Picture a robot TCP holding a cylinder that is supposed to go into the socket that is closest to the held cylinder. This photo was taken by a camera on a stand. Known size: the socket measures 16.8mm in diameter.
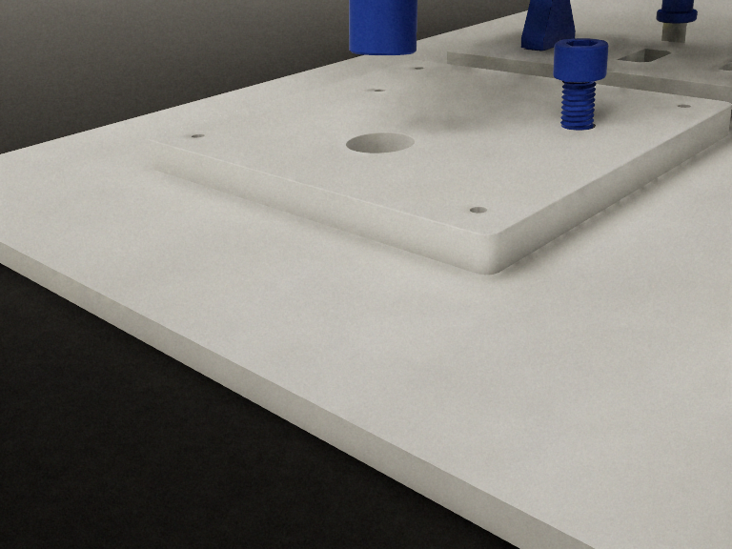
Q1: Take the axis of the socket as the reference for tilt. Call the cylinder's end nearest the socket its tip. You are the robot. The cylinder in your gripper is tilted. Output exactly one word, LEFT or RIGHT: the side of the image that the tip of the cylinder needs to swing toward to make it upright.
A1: RIGHT
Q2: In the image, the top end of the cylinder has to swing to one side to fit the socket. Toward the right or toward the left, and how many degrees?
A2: Toward the left, 3°
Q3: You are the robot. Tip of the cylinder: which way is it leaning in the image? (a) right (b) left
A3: b
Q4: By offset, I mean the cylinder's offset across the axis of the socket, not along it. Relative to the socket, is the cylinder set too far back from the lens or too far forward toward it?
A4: Too far back from the lens, 1 mm.
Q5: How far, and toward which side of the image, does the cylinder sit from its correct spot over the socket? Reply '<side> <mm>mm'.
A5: right 2mm
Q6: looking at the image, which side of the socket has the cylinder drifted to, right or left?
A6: right
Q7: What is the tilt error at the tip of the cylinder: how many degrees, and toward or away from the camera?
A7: 6° toward the camera
